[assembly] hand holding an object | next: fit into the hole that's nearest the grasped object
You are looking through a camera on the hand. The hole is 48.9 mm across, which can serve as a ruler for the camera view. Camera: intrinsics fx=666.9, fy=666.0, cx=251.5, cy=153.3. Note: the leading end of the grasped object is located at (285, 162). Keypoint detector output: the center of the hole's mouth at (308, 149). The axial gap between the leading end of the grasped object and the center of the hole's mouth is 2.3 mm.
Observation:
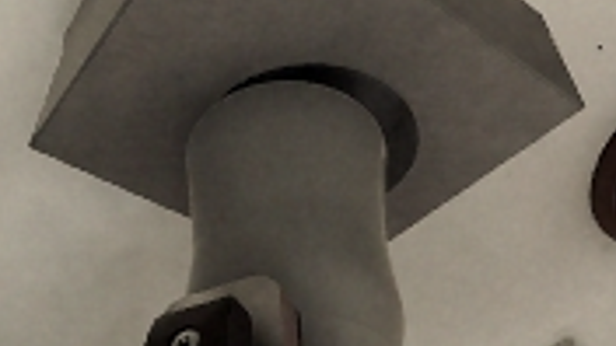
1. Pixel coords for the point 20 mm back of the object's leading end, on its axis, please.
(288, 228)

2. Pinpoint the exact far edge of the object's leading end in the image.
(288, 229)

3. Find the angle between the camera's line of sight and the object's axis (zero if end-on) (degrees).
42°

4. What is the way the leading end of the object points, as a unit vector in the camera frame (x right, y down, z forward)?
[0.01, -0.66, 0.75]

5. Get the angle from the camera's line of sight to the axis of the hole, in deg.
46°

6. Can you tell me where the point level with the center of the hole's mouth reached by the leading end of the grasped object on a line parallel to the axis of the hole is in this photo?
(285, 155)

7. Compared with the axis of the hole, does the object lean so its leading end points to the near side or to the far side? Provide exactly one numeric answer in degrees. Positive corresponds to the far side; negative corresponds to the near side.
4

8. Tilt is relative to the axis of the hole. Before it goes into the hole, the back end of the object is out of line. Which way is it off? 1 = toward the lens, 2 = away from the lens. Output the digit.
1

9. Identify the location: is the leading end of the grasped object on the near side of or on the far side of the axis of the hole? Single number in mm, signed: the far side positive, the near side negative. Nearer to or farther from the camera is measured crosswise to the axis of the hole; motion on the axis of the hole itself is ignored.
1.5
